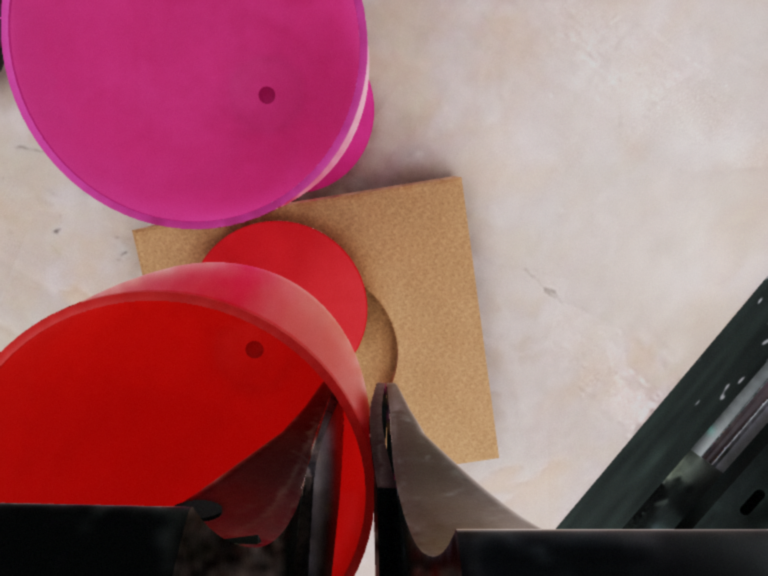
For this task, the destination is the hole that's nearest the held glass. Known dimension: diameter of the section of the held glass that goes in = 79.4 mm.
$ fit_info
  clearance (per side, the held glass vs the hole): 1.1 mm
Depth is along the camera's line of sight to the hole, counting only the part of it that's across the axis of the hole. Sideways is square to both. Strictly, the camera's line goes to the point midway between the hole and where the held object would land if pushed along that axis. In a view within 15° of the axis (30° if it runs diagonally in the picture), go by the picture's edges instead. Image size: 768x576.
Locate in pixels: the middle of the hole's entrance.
(310, 354)

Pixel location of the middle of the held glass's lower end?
(279, 308)

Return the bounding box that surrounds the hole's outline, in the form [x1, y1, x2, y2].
[222, 267, 397, 435]

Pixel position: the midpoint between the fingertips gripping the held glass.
(359, 374)

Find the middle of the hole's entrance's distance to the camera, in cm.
29.9 cm

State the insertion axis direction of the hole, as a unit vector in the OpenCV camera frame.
[0.00, -0.19, 0.98]

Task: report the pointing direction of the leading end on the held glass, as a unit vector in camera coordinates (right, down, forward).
[-0.02, -0.19, 0.98]

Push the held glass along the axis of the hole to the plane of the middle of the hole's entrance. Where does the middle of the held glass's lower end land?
(281, 306)

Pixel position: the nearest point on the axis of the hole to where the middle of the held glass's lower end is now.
(308, 357)

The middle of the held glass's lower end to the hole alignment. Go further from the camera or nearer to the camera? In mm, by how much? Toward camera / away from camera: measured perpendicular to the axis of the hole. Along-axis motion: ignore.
14 mm further

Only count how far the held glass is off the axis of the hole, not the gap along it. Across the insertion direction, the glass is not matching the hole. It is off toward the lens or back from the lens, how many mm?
Toward the lens, 14 mm.

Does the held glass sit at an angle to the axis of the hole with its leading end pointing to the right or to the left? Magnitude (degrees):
1 deg left
